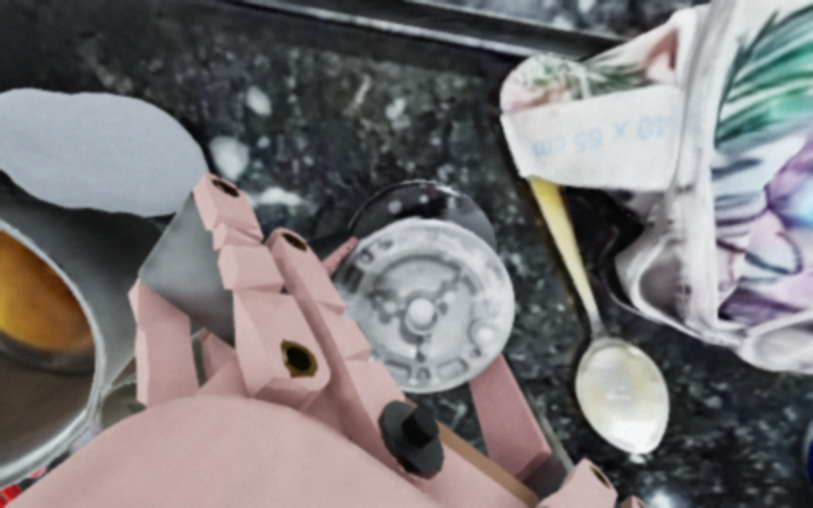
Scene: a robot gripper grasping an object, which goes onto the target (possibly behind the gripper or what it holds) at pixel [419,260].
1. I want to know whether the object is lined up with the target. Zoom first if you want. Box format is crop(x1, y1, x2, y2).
crop(200, 118, 590, 508)
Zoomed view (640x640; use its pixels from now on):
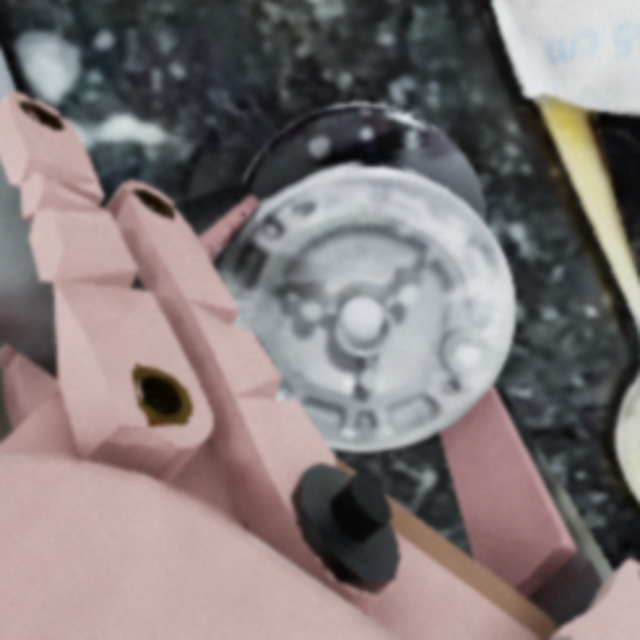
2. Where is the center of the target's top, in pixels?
x=359, y=234
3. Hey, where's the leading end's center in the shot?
x=361, y=301
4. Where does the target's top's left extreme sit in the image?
x=235, y=239
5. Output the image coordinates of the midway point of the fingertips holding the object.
x=353, y=304
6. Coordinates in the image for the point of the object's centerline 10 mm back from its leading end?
x=362, y=315
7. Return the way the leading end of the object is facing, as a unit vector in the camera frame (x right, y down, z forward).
[0.03, -0.22, 0.98]
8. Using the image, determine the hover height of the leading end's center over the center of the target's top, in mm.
4.6
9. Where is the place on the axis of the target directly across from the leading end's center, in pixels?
x=360, y=239
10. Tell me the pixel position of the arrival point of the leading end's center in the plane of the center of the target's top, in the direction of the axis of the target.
x=361, y=294
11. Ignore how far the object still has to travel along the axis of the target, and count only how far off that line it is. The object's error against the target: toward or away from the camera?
Away
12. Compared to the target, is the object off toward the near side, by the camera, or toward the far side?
Toward the far side, 18.1 mm.
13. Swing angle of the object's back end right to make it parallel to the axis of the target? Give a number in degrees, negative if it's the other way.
0
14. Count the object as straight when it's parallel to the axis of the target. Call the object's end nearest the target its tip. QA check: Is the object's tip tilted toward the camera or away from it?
The tip is tilted 4° away from the camera.
